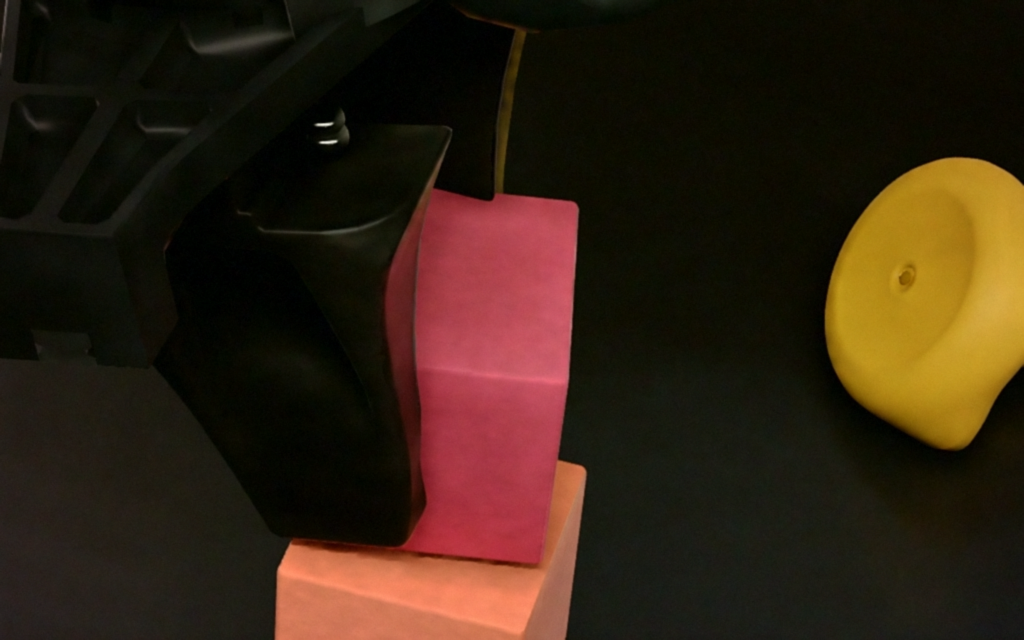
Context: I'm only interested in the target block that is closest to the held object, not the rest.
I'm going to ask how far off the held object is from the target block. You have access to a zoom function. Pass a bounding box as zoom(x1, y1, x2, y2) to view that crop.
zoom(180, 100, 720, 640)
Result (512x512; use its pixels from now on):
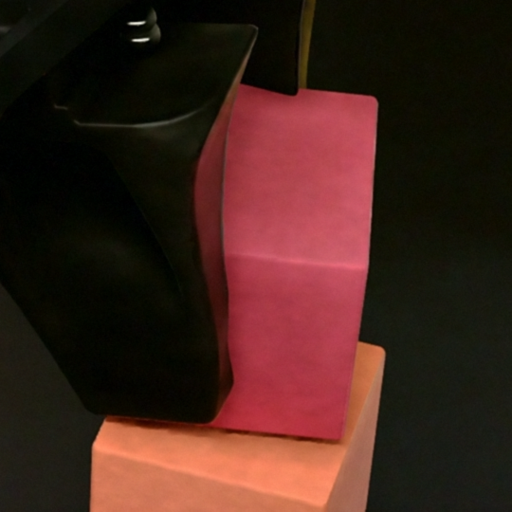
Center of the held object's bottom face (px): (236, 343)
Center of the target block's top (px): (242, 394)
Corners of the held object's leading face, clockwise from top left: (134, 248), (362, 271), (344, 443), (103, 418)
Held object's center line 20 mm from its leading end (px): (243, 243)
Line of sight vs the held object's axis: 46 degrees
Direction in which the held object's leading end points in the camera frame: [-0.06, 0.74, 0.67]
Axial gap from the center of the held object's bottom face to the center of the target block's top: 2.5 mm
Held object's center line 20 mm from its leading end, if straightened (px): (244, 243)
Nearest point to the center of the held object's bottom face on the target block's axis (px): (243, 382)
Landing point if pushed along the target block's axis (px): (235, 355)
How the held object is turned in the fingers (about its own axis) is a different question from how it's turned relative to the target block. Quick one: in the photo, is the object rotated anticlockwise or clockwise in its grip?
It's rotated anticlockwise in its grip.
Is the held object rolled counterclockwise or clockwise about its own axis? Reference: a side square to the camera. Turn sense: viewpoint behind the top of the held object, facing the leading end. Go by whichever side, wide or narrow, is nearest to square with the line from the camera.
Clockwise
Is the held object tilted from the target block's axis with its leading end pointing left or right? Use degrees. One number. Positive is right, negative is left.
+1
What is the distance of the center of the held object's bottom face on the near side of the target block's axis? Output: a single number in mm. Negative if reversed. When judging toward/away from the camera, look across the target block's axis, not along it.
-8.2
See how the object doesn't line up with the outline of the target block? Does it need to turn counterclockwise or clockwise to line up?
clockwise
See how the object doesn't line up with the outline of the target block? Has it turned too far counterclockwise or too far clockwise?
counterclockwise
